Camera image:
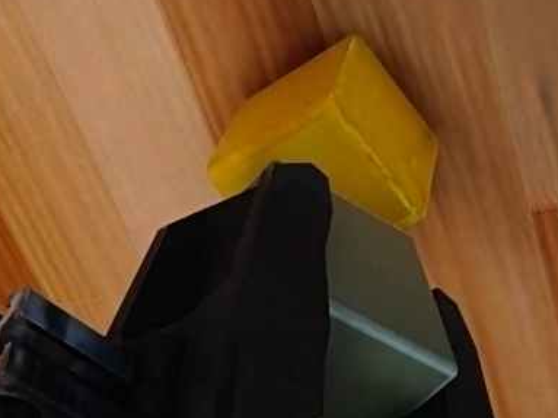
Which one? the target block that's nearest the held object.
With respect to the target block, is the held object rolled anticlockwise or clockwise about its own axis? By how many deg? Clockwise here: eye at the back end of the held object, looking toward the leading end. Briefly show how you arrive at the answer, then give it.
Across its leading end, its midline runs from (236, 311) to (346, 195)
Matched to the target block, that would run from (220, 301) to (362, 206)
So it's rolled about 14° anticlockwise
Final answer: anticlockwise, 14 deg
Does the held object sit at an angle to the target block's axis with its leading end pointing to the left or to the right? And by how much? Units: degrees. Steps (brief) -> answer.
Leading end at (289, 255)
10 mm back along its center line: (296, 297)
If it were straight, that would be at (275, 293)
The difference has a component of 21.0 px to the right
At about 6.49 px/mm, that's 21.0 / 6.49 = 3.2 mm
Its back end leans asin(3.2 / 10) = 19° that way, so its leading end points to the left
Final answer: left, 19 deg
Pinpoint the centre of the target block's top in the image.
(311, 198)
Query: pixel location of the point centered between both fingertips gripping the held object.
(320, 265)
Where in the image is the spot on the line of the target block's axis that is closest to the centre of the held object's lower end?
(289, 257)
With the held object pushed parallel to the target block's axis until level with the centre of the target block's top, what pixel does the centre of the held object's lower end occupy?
(311, 195)
